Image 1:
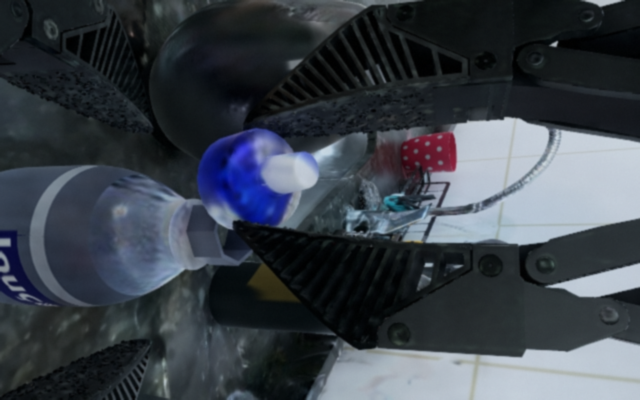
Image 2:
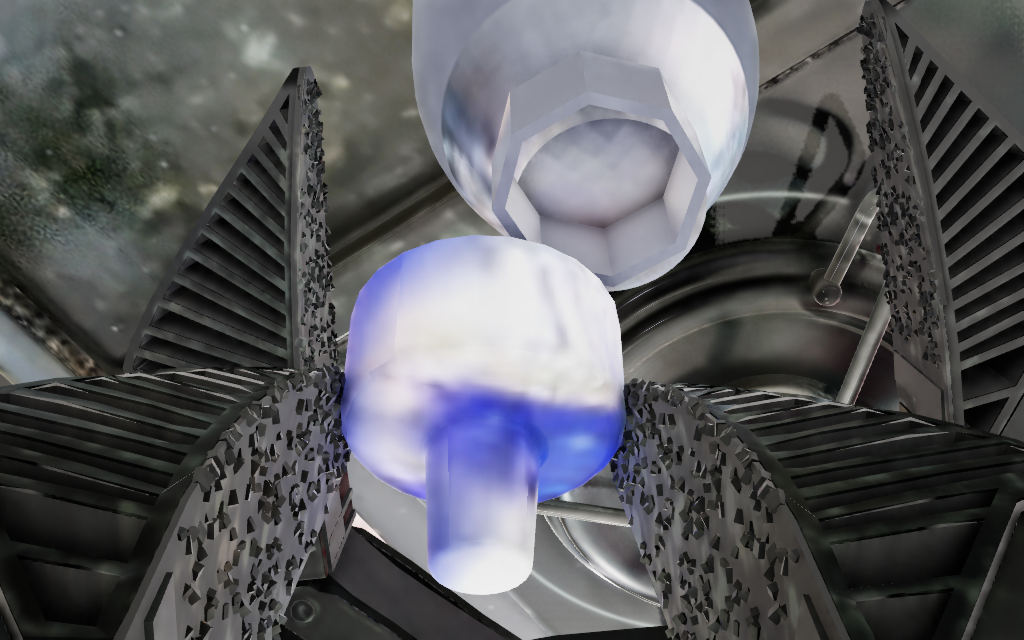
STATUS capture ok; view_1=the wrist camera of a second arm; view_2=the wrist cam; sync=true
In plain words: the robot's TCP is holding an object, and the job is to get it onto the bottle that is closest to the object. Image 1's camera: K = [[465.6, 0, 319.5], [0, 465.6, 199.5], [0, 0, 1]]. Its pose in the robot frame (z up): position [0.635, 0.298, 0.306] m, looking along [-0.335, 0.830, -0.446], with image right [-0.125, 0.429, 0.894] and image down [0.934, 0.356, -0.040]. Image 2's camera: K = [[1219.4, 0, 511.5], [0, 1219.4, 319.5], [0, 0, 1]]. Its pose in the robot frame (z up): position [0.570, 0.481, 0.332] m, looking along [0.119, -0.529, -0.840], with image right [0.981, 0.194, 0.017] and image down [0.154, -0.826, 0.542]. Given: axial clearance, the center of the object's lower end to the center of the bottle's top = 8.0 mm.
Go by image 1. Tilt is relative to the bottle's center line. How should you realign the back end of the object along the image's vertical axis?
Tilt it down

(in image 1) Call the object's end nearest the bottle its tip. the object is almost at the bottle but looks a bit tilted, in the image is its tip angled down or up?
its tip is angled down.

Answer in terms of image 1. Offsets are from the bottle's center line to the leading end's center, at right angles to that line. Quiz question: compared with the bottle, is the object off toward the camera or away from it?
Toward it

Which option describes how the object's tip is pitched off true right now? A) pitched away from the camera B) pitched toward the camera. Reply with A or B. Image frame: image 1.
A

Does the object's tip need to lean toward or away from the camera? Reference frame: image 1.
It needs to lean toward the camera.
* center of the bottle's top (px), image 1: x=237, y=229
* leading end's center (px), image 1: x=237, y=183
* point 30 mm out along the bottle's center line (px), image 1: x=315, y=228
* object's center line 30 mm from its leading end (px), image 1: x=305, y=169
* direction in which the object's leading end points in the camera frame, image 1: [-0.74, 0.10, 0.66]
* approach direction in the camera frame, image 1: [-0.89, 0.04, 0.45]
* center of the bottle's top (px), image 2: x=601, y=194
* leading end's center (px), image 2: x=485, y=327
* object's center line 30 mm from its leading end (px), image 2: x=480, y=562
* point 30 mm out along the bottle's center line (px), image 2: x=626, y=343
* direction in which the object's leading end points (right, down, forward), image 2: [0.00, -0.75, 0.66]
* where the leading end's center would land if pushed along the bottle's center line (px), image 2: x=485, y=290
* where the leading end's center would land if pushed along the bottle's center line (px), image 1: x=217, y=185

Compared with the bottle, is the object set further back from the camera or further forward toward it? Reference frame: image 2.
Further back

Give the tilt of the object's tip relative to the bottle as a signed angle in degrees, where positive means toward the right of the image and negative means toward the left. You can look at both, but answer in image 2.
+2°

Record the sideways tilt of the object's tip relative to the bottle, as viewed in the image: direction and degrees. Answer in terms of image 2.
Right, 2°
